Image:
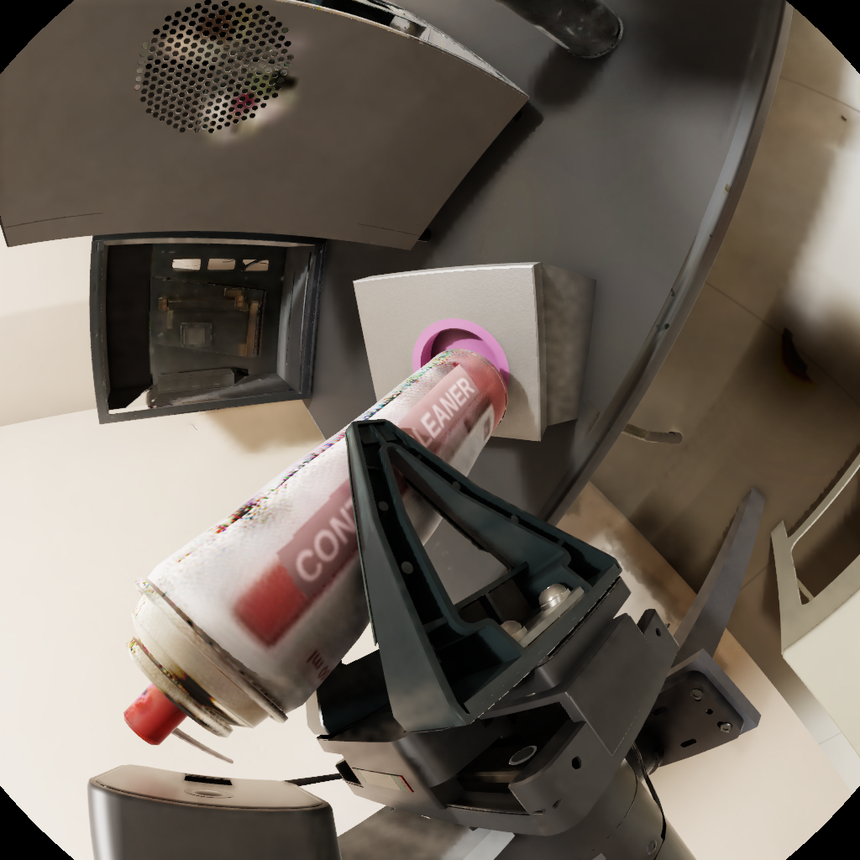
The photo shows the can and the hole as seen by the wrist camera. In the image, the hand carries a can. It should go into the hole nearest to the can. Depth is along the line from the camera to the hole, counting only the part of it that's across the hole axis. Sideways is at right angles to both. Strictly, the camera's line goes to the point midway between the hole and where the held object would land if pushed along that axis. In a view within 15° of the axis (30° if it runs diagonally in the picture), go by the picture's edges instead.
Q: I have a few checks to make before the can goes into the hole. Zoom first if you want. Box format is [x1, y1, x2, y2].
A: [250, 240, 700, 690]
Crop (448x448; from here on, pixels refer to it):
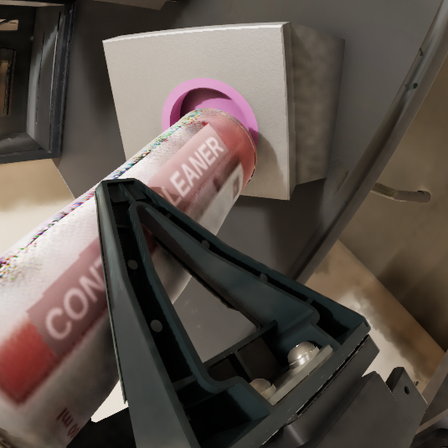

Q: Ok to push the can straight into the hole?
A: No. Move the can 10.6 mm up in the image and 5.4 mm away from the camera. Then guide it straight in.

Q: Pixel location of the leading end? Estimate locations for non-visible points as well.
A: (213, 151)

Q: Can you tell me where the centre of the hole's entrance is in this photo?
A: (207, 129)

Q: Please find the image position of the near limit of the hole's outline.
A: (235, 101)

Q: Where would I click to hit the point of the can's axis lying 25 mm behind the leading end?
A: (193, 173)

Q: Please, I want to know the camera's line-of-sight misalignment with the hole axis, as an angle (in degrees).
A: 31.1

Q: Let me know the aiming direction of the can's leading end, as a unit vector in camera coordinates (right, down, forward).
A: [0.44, -0.47, 0.76]

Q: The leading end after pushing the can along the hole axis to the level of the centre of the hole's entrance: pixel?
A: (227, 137)

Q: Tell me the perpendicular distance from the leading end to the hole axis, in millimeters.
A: 11.9

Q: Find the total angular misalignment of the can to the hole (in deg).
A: 0.1
